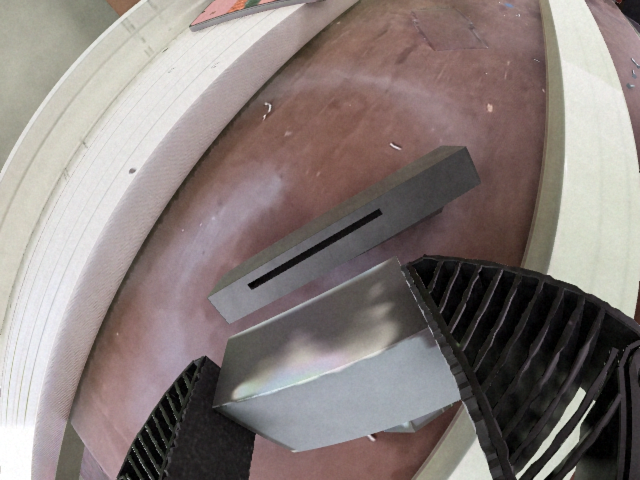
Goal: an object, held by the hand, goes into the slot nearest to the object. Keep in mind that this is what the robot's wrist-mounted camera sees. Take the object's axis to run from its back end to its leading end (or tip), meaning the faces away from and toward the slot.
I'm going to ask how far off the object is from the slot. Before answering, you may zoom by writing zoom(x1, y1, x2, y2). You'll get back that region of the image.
zoom(170, 140, 480, 450)
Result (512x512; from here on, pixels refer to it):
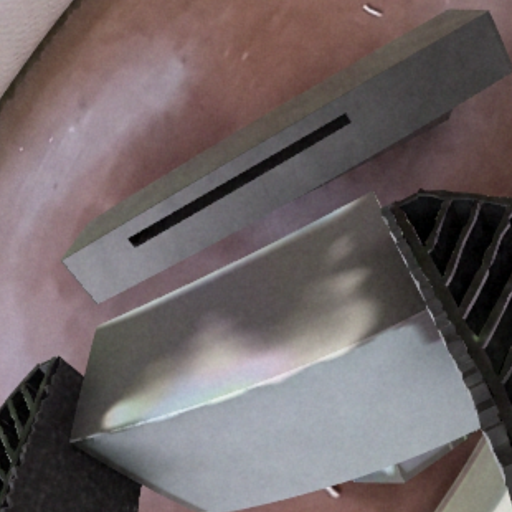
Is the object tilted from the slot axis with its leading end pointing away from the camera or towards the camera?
towards
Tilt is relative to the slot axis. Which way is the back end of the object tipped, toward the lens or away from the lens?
Away from the lens
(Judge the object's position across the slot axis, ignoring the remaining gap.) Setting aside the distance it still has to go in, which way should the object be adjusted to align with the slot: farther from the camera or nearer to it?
Nearer
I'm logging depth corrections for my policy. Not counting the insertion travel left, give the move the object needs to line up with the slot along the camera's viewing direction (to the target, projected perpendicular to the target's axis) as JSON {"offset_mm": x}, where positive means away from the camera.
{"offset_mm": -5.2}
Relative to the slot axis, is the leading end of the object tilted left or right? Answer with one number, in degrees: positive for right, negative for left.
-3
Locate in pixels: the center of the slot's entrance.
[233, 185]
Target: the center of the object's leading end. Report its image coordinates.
[221, 272]
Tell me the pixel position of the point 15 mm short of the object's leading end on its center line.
[218, 339]
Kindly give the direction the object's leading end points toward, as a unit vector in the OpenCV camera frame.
[-0.02, -0.46, 0.89]
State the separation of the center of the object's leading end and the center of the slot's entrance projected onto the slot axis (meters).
0.0276
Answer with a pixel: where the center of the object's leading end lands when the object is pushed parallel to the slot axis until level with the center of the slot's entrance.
[230, 206]
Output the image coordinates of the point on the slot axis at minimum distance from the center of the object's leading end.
[225, 246]
